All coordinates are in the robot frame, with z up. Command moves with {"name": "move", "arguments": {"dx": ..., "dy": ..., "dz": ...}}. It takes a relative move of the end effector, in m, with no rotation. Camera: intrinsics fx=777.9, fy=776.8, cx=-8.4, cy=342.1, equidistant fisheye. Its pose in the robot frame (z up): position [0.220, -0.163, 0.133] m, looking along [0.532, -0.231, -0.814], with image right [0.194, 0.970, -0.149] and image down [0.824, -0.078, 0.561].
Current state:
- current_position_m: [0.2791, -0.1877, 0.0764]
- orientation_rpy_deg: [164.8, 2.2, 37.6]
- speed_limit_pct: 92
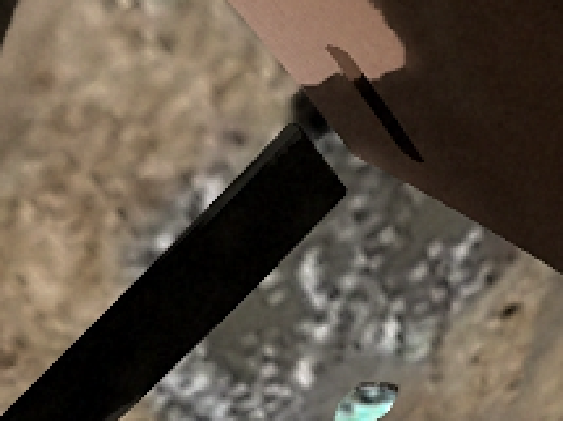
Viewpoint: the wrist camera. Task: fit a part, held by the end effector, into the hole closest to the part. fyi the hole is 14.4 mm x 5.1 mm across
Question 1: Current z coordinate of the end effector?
0.0764

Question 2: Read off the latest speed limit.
92%
